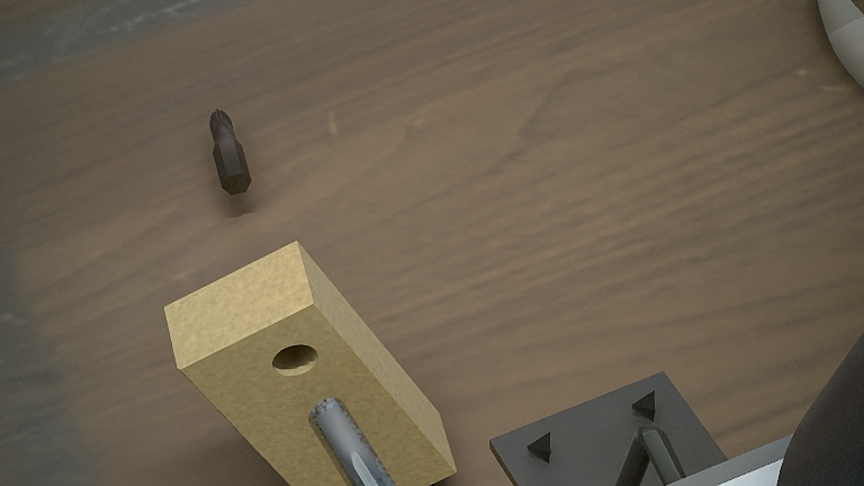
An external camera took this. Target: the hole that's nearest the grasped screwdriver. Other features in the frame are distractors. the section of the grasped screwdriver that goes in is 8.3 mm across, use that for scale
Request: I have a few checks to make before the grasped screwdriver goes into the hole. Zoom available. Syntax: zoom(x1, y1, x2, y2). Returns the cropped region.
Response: zoom(170, 216, 440, 486)
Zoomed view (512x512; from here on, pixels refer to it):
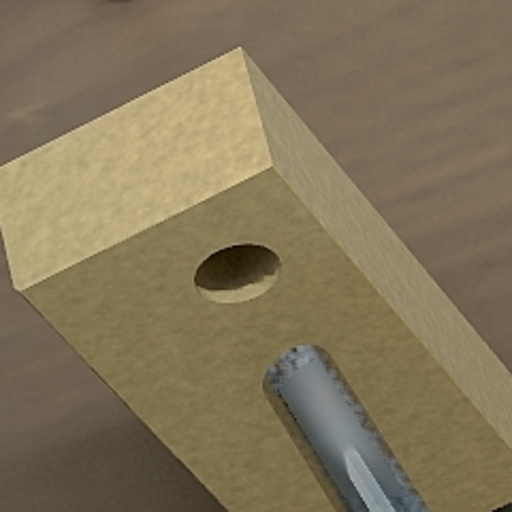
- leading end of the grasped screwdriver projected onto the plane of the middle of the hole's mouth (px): (265, 256)
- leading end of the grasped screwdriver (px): (297, 375)
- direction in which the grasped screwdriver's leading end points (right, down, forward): [-0.41, -0.56, 0.72]
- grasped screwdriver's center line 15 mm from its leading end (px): (351, 461)
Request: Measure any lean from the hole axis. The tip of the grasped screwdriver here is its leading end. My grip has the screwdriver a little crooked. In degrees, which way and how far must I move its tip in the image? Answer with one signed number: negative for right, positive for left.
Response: -12°
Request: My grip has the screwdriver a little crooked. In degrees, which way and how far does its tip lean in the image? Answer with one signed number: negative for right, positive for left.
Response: 12°
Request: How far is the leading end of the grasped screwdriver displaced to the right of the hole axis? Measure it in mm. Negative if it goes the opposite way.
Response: 3.5
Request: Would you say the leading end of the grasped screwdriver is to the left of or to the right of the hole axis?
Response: right
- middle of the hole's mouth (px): (237, 273)
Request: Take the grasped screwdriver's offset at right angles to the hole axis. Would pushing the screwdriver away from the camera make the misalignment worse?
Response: No
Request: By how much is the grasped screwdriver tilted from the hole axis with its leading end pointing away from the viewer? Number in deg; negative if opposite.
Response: 8
